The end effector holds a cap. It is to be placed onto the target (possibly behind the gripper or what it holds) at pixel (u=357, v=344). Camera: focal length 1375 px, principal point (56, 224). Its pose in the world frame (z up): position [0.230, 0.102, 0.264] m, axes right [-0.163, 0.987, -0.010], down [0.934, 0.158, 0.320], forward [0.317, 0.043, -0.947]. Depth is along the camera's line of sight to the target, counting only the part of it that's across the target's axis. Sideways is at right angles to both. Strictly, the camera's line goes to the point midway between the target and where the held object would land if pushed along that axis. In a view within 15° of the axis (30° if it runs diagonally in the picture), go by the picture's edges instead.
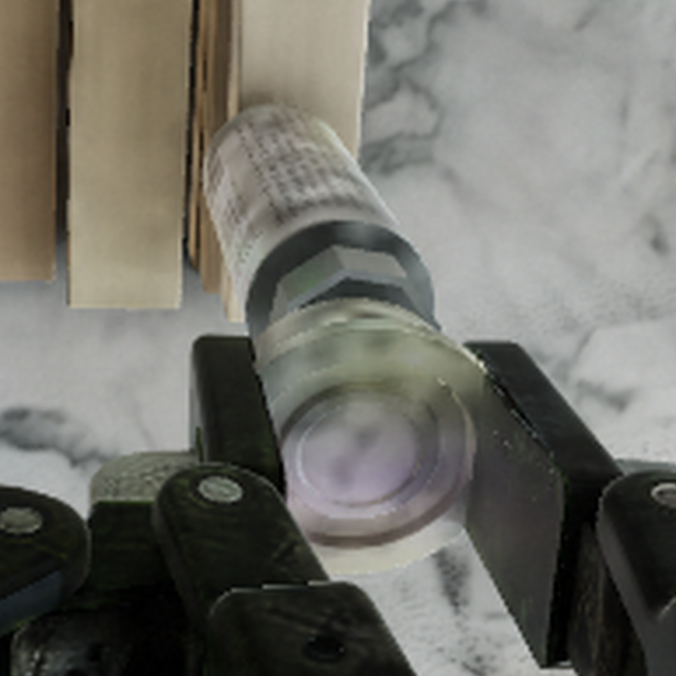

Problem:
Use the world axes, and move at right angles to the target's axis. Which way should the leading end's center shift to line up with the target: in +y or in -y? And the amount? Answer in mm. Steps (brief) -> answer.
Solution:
Move right ≈ 4.8 mm, along [-0.58, 0.81, 0.00]
Move away from the camera ≈ 6.0 mm, along [0.81, 0.58, 0.00]
y: 4.8 × 0.81 + 6.0 × 0.58 = 7.4 mm
Answer: +y, 7.4 mm

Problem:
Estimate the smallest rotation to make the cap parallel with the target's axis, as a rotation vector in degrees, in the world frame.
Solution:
[1, -8, 0]

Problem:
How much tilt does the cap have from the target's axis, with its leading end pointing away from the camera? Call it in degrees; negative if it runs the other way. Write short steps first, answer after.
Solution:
If it were straight, the cap would be seen about 28° from end-on
It's seen about 35° from end-on
Its back end leans 35 - 28 = 7° away from the camera, so its leading end points toward the camera
Answer: -7

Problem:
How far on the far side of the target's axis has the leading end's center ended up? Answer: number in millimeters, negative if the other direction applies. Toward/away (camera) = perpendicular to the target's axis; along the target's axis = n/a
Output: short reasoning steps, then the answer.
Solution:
Leading end at (341, 396), target at (357, 344)
Gap along the axis ≈ 23.5 mm
Pushed straight on, it lands at (310, 323)
Its miss has a component of 38.5 px toward the camera
Scale that way ≈ 6.44 px/mm
Offset = 38.5 / 6.44 = 6.0 mm
Answer: -6.0
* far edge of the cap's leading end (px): (381, 480)
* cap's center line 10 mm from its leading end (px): (356, 443)
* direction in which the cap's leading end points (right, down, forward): [0.01, -0.45, 0.89]
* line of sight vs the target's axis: 26°
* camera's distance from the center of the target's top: 20.1 cm
